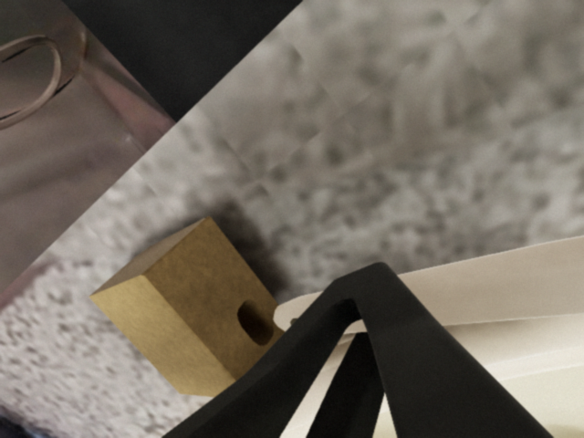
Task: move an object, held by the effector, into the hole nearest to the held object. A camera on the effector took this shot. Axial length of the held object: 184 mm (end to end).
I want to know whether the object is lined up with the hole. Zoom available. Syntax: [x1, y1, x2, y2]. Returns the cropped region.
[220, 250, 330, 360]
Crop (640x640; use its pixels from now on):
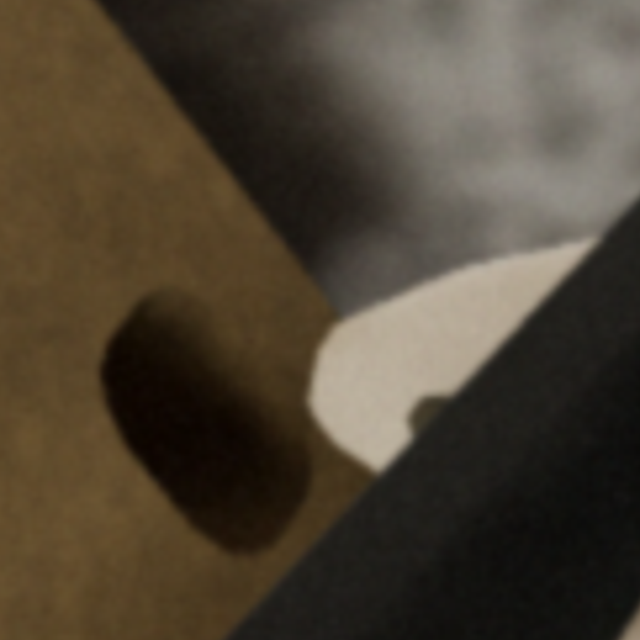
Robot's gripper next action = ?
Shift the object 4.9 mm nearer to the camera. Then push it straight in.
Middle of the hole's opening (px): [210, 420]
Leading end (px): [338, 408]
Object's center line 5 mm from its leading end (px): [405, 398]
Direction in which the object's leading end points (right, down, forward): [-0.70, 0.28, 0.66]
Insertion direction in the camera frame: [-0.68, 0.27, 0.68]
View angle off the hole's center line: 38.2 degrees
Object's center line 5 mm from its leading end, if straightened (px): [404, 399]
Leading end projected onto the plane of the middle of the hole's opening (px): [283, 415]
